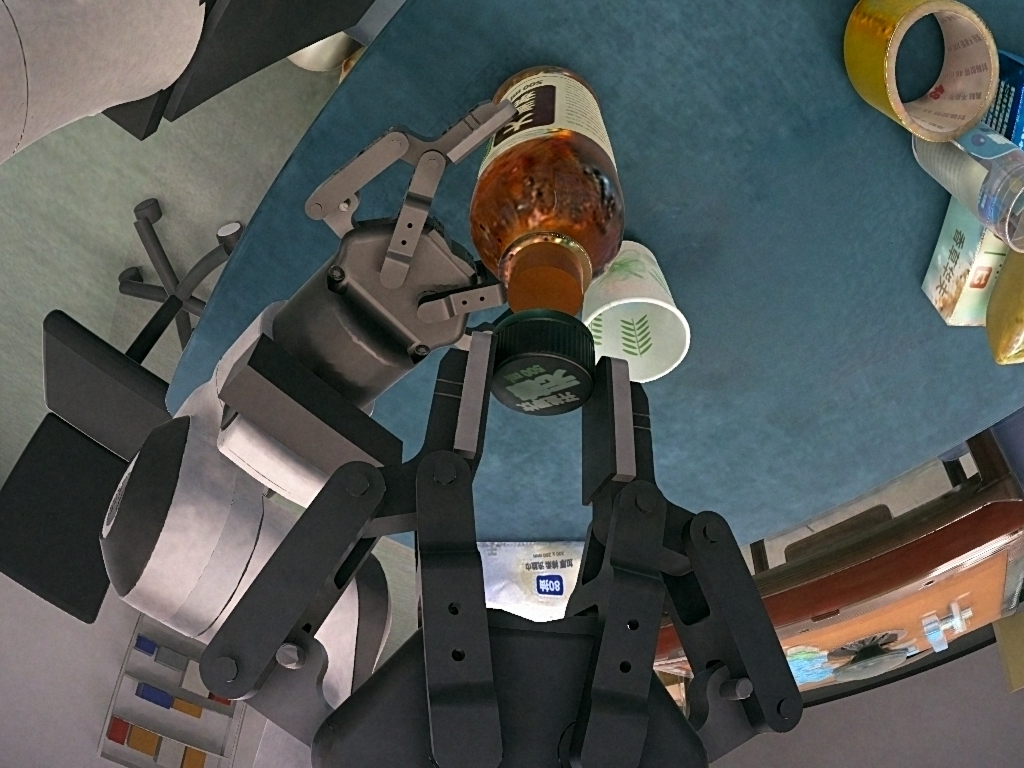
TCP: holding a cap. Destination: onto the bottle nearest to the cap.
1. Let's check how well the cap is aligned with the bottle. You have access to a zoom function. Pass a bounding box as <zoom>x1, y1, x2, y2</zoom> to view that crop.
<zoom>450, 230, 620, 400</zoom>
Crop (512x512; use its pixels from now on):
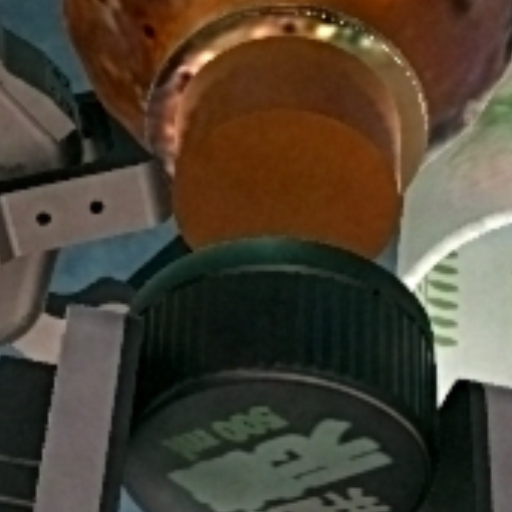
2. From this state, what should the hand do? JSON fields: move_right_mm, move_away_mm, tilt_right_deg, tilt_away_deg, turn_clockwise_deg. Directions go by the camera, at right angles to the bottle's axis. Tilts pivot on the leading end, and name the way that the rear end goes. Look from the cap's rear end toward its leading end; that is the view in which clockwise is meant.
{"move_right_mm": -0.2, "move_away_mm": 0.0, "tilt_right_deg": -1, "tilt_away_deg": -8, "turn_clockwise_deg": 0}
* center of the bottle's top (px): (285, 204)
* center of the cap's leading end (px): (278, 344)
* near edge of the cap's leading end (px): (286, 235)
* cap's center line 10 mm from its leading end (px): (274, 424)
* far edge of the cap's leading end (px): (271, 439)
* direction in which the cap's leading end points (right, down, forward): [0.07, -0.80, 0.59]
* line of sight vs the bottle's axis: 37°
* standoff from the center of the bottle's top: 23 mm
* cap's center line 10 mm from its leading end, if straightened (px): (273, 415)
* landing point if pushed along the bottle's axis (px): (287, 205)
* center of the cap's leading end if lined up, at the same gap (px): (276, 344)
